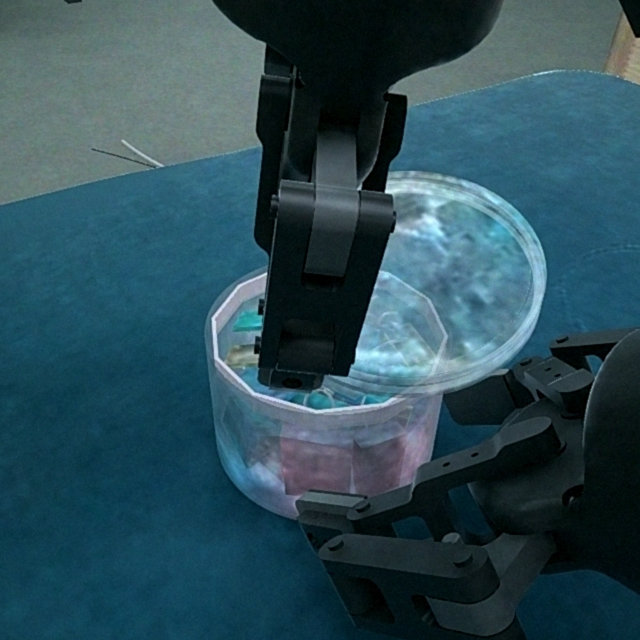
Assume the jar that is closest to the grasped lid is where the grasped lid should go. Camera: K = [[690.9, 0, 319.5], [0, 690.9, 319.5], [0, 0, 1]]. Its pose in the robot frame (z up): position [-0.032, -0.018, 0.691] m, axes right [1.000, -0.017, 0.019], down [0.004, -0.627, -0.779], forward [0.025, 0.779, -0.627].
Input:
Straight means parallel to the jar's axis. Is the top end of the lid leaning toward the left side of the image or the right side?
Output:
Left side

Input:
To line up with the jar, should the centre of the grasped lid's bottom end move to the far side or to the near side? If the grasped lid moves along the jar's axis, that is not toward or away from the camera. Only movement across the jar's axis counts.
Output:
near side

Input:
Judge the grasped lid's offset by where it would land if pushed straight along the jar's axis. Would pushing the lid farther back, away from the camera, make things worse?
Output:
Yes

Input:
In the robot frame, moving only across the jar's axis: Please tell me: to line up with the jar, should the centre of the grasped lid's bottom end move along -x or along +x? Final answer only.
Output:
-x

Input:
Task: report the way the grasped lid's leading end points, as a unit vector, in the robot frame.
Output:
[0.12, 0.23, -0.97]

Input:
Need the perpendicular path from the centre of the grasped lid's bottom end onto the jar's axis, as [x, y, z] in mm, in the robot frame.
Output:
[-28.1, -2.2, 0.0]

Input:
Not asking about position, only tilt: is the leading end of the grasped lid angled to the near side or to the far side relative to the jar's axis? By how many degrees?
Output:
far side, 14 deg

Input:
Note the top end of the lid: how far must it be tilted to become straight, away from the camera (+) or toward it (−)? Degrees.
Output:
14°

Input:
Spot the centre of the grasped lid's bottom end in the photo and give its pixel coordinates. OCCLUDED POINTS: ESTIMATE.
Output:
(403, 283)

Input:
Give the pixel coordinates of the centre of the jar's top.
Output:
(328, 327)

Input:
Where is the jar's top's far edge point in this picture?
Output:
(337, 261)

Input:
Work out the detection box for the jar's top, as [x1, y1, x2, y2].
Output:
[211, 261, 445, 412]

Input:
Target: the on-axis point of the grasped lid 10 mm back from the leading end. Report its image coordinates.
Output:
(403, 266)

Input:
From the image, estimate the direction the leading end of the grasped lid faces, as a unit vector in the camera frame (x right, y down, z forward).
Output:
[0.10, 0.61, 0.79]

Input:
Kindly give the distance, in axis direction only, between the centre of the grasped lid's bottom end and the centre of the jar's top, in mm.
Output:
19.9 mm
